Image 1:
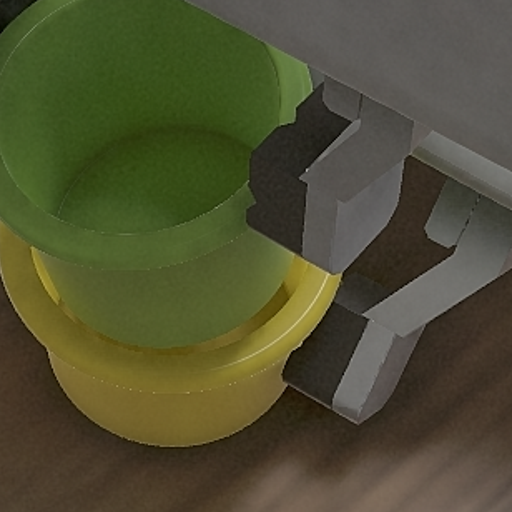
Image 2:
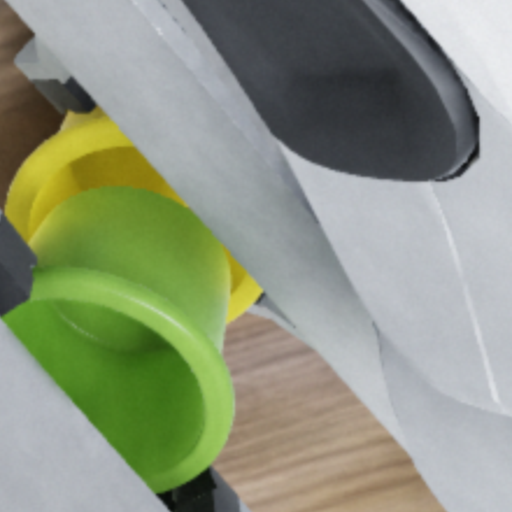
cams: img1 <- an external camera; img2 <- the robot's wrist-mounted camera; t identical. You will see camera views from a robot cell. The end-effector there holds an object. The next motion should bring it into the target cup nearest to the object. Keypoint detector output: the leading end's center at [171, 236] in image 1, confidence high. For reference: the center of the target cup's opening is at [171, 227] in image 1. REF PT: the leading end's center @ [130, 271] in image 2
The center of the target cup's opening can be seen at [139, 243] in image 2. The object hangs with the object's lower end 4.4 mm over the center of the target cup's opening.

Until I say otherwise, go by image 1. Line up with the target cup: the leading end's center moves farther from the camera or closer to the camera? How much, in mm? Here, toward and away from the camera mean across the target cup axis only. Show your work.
Image 1: leading end at [171, 236], target cup at [171, 227]
Image 2: leading end at [130, 271], target cup at [139, 243]
Let g be the gap along the axis, d the offset away from image 1's camera, and s the offset to the right in image 1
s ≈ -0.1 mm
In image 1 it looks -1.3 mm out along the axis: 0.49 g + 0.87 d = -1.3
In image 2 it looks 5.8 mm out along the axis: 0.61 g - 0.78 d + 0.12 s = 5.8
Solving: g = 4.4 mm, d = -4.0 mm
Answer: 4.0 mm farther
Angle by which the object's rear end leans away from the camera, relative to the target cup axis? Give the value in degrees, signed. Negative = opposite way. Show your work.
If it were straight, the object would be seen about 29° from end-on
It's seen about 31° from end-on
Its rear end leans 31 - 29 = 2° farther from the camera, so its leading end points closer to the camera
Answer: 2
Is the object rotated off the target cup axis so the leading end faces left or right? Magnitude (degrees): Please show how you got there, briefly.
Leading end at [171, 236]
30 mm back along its center line: [143, 133]
If it were straight, that would be at [167, 135]
The difference has a component of 24.2 px left
At about 6.87 px/mm, that's 24.2 / 6.87 = 3.5 mm
Its rear end leans asin(3.5 / 30) = 7° that way, so its leading end points right
Answer: 7° right
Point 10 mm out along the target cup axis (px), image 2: [134, 275]
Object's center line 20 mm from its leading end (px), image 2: [106, 335]
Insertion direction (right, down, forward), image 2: [0.14, -0.49, 0.86]
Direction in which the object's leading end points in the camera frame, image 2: [0.25, -0.44, 0.87]
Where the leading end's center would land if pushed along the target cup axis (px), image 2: [133, 258]
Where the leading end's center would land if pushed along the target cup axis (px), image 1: [171, 249]
